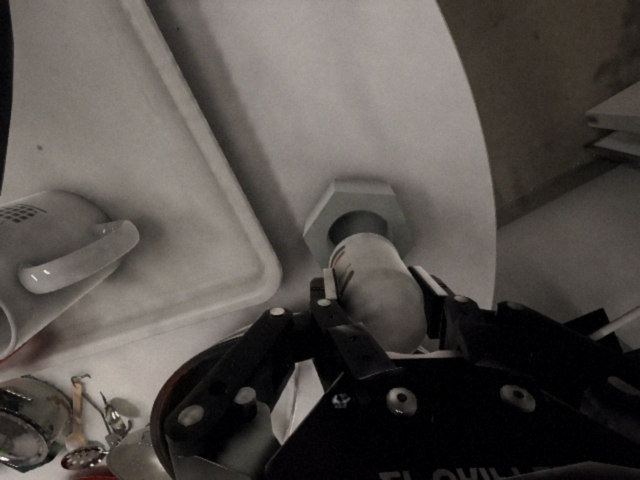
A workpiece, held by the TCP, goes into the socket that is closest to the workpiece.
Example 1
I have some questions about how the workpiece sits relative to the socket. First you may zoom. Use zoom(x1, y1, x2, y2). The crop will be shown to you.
zoom(240, 190, 480, 430)
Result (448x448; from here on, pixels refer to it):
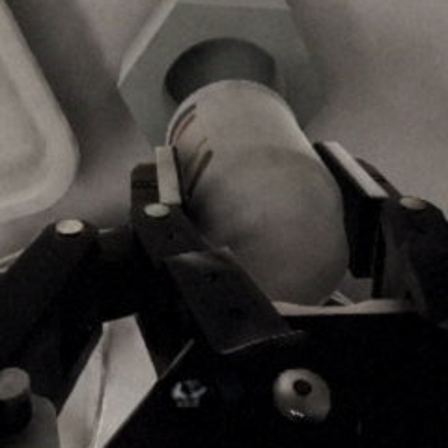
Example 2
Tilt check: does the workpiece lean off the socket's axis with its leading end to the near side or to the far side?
Far side
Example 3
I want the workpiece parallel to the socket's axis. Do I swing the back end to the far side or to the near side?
Far side
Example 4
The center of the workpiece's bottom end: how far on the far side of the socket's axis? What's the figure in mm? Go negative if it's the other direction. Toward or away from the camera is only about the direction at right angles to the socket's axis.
4.3
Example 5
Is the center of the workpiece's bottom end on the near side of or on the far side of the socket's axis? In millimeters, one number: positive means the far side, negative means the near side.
4.3
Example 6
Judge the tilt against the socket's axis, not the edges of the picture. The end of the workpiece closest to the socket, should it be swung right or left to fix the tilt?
It should be swung right.
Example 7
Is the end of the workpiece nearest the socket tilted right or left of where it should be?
left
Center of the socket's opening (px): [222, 95]
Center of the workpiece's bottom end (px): [231, 142]
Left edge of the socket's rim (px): [162, 106]
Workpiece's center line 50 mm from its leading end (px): [265, 219]
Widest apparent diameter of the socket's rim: 124 px
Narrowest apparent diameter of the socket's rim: 110 px
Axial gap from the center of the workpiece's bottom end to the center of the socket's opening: 26.6 mm
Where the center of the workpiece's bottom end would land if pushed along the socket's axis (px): [225, 105]
